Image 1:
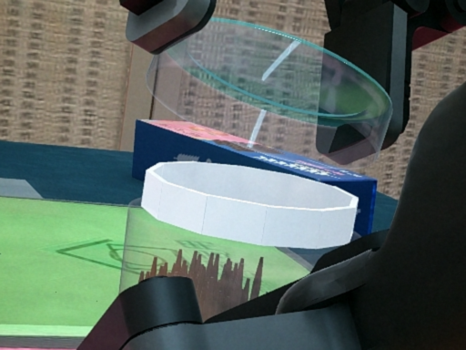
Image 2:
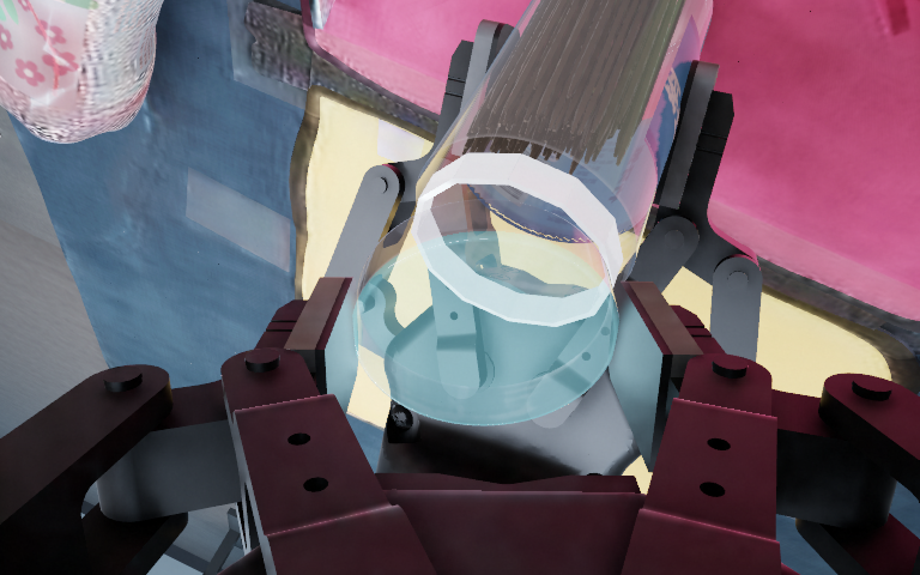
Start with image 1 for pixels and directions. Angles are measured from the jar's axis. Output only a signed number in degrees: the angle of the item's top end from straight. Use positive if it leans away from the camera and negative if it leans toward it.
22
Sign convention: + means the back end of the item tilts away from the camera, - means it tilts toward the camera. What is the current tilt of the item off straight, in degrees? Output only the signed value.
+22
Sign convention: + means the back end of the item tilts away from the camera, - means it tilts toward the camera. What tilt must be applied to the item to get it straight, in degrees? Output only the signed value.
-22
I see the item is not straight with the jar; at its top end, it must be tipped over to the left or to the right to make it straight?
It must be tipped to the left.
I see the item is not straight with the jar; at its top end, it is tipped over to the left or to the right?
It is tipped to the right.
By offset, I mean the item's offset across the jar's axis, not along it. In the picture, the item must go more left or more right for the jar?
More right
